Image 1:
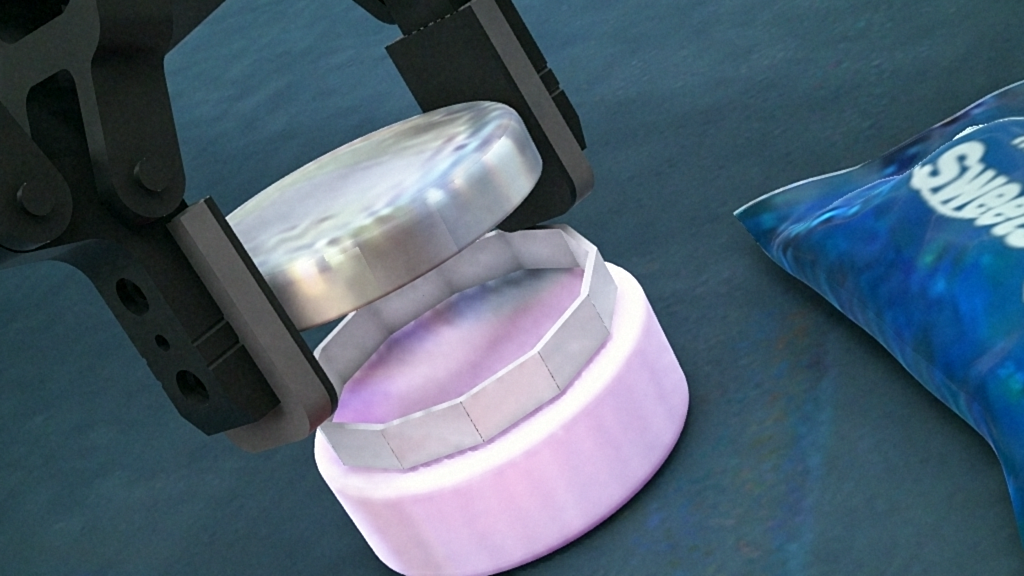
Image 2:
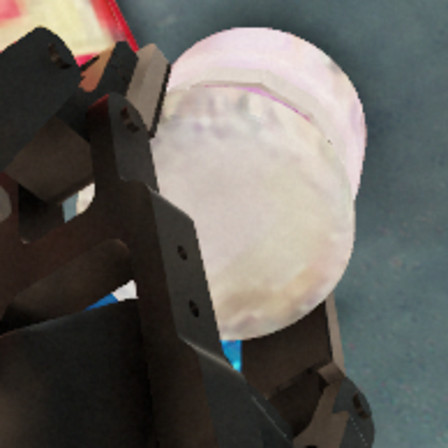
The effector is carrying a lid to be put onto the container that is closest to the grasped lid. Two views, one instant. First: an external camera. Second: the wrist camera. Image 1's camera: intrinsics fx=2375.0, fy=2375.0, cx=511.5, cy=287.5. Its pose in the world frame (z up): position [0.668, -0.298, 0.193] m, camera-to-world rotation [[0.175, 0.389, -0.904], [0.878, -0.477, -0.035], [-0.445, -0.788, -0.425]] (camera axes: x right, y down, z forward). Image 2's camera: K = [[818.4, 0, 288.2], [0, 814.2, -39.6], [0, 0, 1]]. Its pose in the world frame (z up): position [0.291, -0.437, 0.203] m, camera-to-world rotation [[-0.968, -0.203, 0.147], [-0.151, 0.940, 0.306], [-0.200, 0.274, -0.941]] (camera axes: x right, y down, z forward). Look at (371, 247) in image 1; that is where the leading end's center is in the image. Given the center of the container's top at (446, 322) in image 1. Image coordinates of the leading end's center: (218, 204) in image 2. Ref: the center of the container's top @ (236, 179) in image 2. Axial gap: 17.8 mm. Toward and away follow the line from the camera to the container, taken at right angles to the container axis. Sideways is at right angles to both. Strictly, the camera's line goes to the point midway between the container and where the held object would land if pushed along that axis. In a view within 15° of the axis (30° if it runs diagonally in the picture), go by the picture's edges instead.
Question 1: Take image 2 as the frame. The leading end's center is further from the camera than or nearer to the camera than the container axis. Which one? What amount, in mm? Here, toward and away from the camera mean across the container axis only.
4 mm nearer
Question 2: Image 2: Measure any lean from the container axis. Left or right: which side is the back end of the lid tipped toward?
Right
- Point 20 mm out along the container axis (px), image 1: (389, 223)
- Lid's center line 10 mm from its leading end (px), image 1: (342, 192)
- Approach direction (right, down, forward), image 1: [0.45, 0.79, 0.43]
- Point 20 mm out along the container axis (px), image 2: (213, 226)
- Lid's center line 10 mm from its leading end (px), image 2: (212, 233)
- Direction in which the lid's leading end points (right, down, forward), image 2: [0.06, -0.33, 0.94]
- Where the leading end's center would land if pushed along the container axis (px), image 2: (239, 164)
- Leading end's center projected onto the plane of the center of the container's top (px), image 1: (423, 335)
